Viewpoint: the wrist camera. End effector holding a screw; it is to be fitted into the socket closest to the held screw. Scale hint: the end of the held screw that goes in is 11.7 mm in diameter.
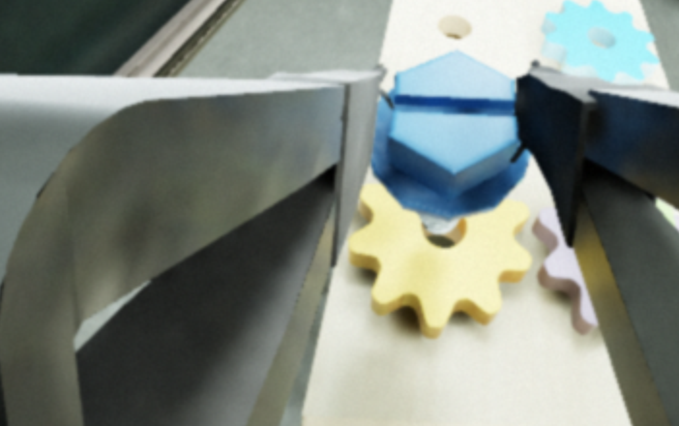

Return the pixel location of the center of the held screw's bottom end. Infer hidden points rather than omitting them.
(440, 215)
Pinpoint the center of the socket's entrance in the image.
(444, 225)
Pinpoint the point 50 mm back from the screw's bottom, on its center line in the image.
(454, 127)
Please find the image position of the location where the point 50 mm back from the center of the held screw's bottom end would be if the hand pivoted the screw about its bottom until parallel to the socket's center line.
(472, 98)
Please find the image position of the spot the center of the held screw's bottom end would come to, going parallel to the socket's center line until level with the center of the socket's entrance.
(434, 237)
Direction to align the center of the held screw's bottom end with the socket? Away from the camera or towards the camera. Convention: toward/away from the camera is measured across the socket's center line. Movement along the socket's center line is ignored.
Away
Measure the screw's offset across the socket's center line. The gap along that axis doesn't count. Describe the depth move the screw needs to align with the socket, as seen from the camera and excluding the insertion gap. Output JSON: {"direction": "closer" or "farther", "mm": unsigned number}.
{"direction": "farther", "mm": 4.3}
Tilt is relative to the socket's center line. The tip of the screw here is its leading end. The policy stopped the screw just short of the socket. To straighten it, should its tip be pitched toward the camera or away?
Its tip should be pitched toward the camera.
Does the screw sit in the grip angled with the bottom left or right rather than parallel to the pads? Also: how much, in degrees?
Left, 1°
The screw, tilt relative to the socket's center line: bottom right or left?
Right
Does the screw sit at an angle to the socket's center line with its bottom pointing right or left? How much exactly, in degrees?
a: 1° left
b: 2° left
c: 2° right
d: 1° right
c
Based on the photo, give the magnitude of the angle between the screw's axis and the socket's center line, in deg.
9°
